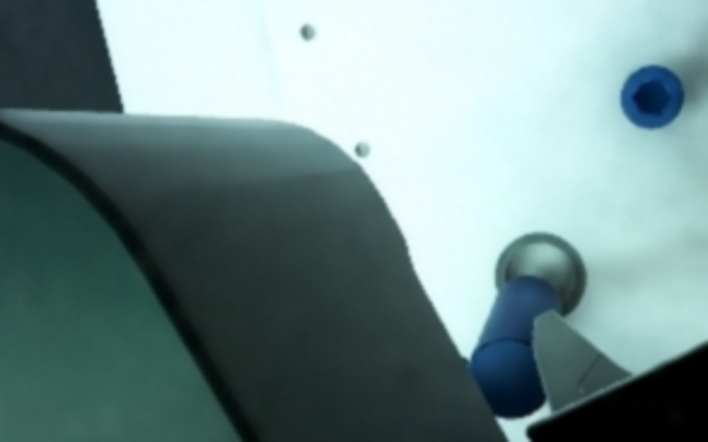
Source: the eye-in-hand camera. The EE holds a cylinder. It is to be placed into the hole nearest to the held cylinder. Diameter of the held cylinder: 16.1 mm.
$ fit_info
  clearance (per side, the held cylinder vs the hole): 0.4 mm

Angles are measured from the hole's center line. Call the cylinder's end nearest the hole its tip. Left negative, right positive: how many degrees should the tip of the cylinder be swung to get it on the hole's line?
4°

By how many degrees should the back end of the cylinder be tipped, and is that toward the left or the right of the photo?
4°, toward the left.

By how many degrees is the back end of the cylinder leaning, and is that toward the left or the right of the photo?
4°, toward the right.

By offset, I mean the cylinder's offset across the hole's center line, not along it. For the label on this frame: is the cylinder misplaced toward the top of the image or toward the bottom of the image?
Bottom

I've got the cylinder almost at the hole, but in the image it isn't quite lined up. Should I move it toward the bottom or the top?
top

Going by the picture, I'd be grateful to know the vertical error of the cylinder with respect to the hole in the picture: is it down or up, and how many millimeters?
Down, 6.6 mm

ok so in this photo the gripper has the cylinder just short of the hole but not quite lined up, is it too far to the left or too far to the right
too far to the left

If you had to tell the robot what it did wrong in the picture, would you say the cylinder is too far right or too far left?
I'd say it's too far left.

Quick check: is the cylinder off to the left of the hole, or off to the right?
It's off to the left.

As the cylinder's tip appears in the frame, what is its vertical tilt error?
Tip tilted up
